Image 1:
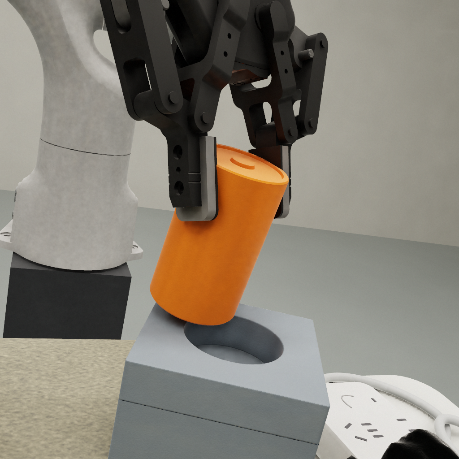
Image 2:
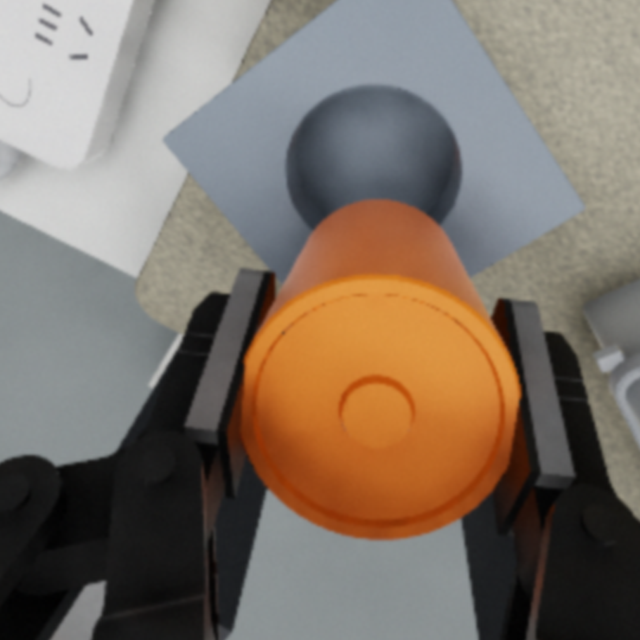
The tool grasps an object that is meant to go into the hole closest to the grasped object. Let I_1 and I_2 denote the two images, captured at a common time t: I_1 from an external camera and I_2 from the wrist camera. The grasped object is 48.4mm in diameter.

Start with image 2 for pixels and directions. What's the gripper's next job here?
Swing the object's tail end 10° away from the viewer, pivoting on its leading end. Move the object 3.2 mm to the left and 30.1 mm toward the viewer. Then slide it straight in.
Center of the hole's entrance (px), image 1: (234, 336)
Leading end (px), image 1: (192, 298)
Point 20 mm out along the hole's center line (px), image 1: (242, 301)
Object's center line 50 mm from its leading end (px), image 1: (222, 217)
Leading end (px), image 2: (378, 278)
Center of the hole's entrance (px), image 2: (372, 173)
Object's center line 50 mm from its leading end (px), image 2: (377, 342)
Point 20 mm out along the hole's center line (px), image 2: (370, 194)
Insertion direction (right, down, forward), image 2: [0.07, -0.34, 0.94]
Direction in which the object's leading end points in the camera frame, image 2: [0.06, -0.17, 0.98]
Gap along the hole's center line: 8.6 mm
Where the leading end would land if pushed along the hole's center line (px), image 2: (378, 265)
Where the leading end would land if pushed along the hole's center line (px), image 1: (189, 313)
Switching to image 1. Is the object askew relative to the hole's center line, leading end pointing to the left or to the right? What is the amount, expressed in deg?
Left, 8°
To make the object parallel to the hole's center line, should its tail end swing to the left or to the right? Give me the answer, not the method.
Left
